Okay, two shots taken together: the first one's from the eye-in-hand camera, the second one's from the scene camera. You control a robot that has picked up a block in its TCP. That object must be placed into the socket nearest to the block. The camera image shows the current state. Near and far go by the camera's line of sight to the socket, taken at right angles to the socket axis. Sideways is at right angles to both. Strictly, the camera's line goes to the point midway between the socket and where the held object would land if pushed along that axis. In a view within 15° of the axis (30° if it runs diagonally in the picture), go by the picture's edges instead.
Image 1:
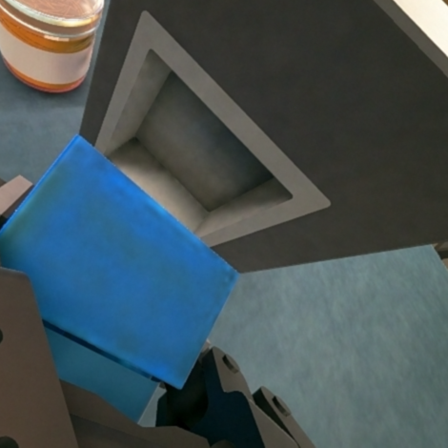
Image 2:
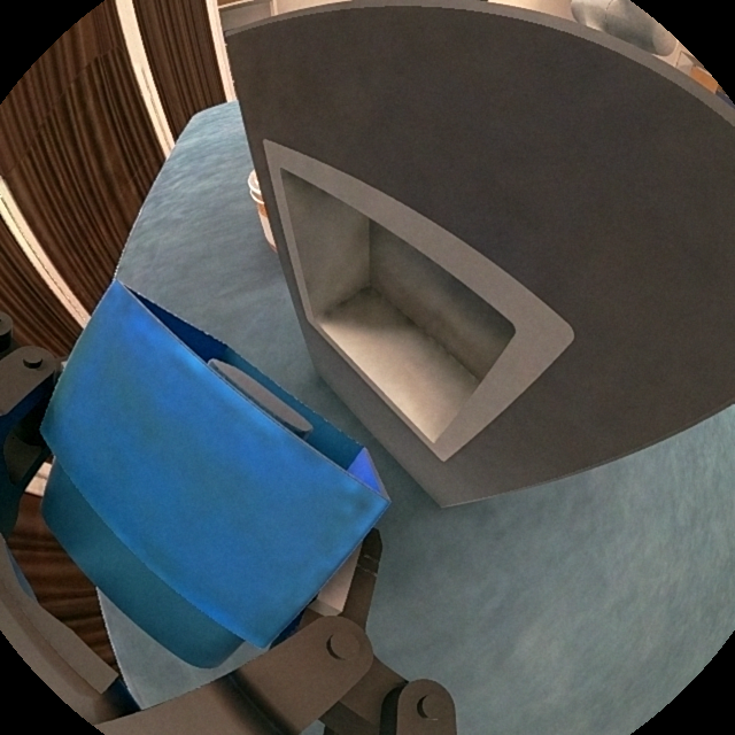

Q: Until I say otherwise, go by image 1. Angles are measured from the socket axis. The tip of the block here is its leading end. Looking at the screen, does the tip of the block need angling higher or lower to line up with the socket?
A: Lower

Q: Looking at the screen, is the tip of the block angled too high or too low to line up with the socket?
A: Too high

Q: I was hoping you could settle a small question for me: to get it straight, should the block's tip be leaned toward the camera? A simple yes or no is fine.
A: No

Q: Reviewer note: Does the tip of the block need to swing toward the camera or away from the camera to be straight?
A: The tip needs to swing 14° away from the camera.

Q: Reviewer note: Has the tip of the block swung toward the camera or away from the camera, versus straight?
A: The tip has swung 14° toward the camera.
